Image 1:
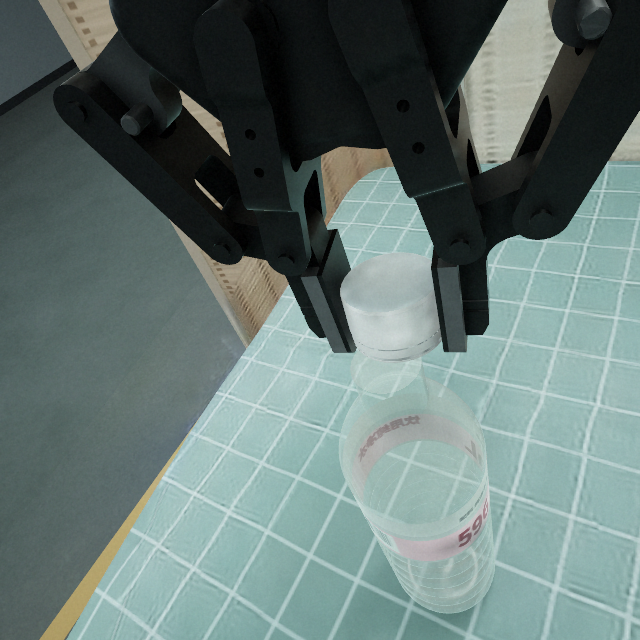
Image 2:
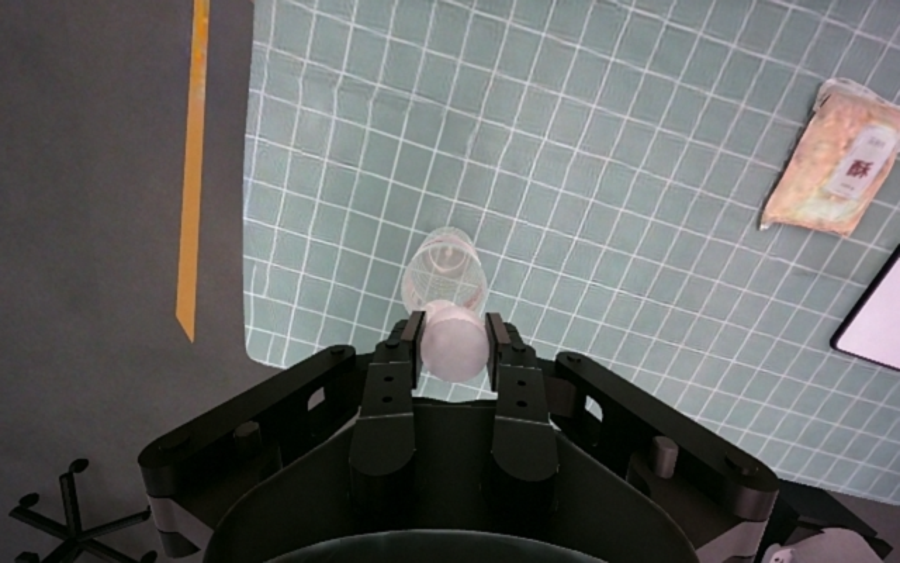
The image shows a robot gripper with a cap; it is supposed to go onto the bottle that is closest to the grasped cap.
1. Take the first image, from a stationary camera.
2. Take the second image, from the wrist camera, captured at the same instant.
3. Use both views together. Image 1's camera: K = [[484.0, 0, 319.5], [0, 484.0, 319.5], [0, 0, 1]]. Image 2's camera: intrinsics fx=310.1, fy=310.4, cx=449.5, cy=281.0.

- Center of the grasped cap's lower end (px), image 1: (399, 329)
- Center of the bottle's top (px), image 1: (385, 363)
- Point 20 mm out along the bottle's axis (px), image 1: (374, 327)
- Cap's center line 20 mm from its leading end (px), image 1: (388, 281)
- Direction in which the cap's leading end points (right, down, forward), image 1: [0.26, 0.75, 0.61]
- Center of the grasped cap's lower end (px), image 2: (455, 335)
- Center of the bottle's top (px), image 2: (440, 321)
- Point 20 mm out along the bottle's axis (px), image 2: (439, 337)
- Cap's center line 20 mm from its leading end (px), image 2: (454, 350)
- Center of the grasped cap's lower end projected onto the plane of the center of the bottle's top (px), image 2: (455, 321)
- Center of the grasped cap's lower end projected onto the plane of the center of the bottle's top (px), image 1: (407, 363)
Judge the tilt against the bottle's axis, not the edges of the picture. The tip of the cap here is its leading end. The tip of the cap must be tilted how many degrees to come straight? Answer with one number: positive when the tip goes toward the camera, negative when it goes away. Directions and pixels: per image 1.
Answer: -6°
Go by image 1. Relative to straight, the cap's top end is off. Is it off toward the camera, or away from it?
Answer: away
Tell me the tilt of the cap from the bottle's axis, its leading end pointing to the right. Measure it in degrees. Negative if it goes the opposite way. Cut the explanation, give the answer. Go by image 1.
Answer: -1
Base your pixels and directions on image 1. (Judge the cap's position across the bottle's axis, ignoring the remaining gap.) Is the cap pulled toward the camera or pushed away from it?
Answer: pulled
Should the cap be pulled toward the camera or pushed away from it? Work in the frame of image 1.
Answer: pushed
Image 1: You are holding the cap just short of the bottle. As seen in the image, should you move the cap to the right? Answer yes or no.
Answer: No
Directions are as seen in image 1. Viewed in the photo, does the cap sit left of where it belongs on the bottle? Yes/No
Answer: No
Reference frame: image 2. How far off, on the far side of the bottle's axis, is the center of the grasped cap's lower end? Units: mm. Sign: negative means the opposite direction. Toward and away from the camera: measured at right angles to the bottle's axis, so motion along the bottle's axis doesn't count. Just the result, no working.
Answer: -0.6
